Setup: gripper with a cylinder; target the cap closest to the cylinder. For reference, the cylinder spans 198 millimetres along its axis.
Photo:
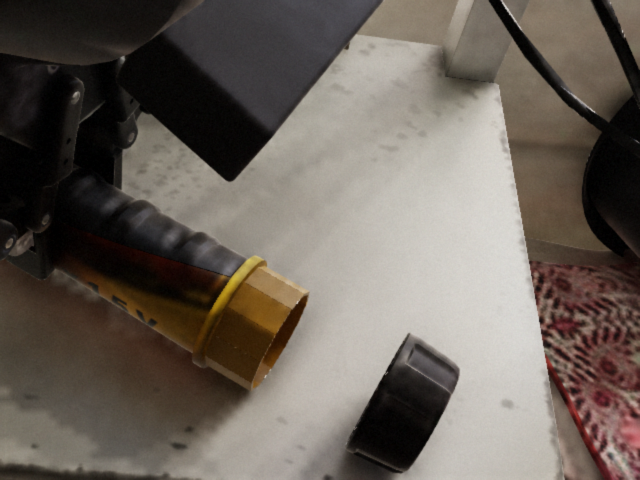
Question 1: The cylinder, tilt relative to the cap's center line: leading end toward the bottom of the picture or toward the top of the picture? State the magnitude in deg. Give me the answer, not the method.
0.0 degrees
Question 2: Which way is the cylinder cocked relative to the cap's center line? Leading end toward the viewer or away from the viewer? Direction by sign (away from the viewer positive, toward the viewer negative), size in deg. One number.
-1.1
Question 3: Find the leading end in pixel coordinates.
[280, 341]
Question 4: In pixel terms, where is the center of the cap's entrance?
[376, 389]
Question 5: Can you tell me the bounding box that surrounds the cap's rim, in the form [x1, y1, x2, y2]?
[347, 336, 406, 442]
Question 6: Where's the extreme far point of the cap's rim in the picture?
[376, 389]
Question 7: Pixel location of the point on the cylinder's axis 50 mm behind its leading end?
[176, 280]
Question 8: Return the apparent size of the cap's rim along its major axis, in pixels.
120 px
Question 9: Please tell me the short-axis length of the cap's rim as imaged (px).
2 px
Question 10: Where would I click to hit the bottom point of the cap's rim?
[346, 442]
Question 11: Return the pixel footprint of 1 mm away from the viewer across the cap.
0.0
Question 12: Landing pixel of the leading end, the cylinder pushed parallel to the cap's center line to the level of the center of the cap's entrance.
[373, 394]
